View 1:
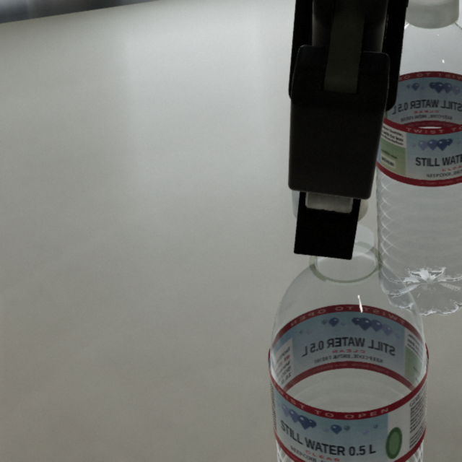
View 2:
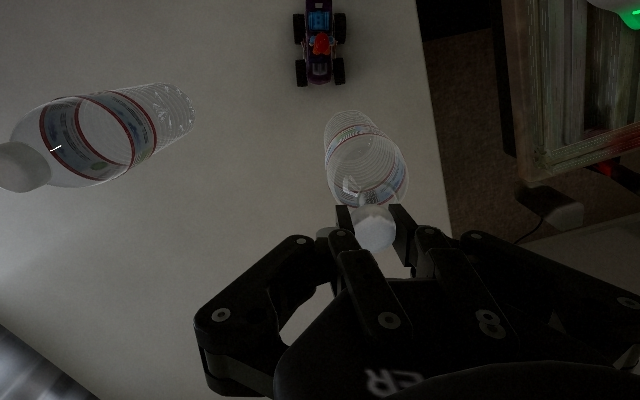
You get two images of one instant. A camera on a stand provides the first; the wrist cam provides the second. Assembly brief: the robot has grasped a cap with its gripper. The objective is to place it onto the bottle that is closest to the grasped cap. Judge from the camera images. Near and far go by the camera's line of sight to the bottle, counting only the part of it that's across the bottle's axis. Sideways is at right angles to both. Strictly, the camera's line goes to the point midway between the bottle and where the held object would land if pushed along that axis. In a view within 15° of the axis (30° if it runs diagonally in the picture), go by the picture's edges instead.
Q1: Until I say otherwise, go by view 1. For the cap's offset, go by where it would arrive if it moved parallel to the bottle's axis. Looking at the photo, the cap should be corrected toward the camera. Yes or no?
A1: Yes
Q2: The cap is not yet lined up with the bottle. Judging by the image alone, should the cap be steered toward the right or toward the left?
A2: Toward the right
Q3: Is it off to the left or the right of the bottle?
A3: left
